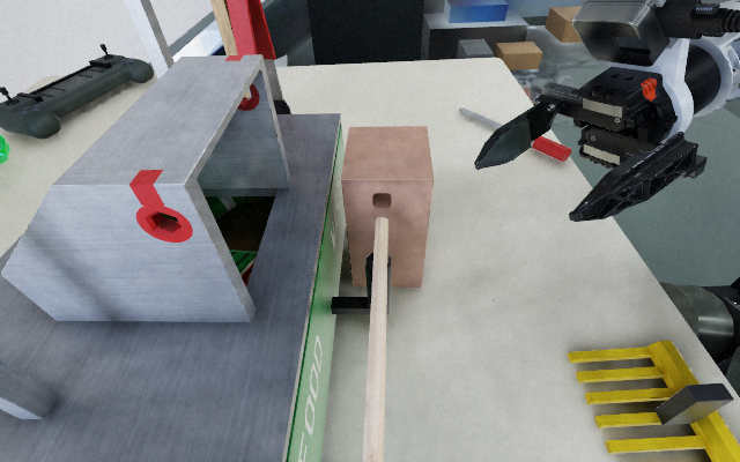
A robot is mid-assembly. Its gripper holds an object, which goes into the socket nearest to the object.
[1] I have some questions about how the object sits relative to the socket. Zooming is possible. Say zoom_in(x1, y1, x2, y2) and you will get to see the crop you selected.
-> zoom_in(330, 140, 450, 260)
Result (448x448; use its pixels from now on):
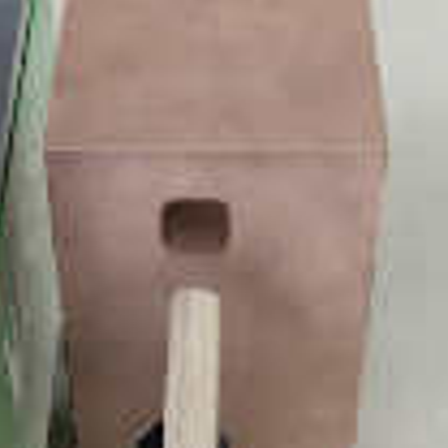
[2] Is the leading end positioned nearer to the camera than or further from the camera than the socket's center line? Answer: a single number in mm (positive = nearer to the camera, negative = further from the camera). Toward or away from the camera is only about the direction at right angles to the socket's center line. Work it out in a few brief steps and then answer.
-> Leading end at (195, 306), socket at (195, 226)
Gap along the axis ≈ 18.4 mm
Pushed straight in, it lands at (197, 233)
Its miss has a component of 7.3 px further from the camera
Scale that way ≈ 4.32 px/mm
Offset = 7.3 / 4.32 = 1.7 mm
Final answer: -1.7
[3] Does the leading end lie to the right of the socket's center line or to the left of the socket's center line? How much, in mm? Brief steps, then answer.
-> Leading end at (195, 306), socket at (195, 226)
Gap along the axis ≈ 18.4 mm
Pushed straight in, it lands at (197, 233)
Its miss has a component of 1.7 px to the right
Scale that way ≈ 5.7 px/mm
Offset = 1.7 / 5.7 = 0.3 mm
Final answer: right, 0.3 mm
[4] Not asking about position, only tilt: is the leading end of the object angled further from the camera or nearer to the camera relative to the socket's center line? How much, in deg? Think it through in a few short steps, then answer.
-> Leading end at (195, 306)
30 mm back along its center line: (190, 431)
If it were straight, that would be at (191, 444)
The difference has a component of 12.6 px nearer to the camera
At about 4.31 px/mm, that's 12.6 / 4.31 = 2.9 mm
Its back end leans asin(2.9 / 30) = 6° that way, so its leading end points further from the camera
Final answer: further, 6°
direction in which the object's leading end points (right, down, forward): [0.05, -0.64, 0.77]
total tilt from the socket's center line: 6°
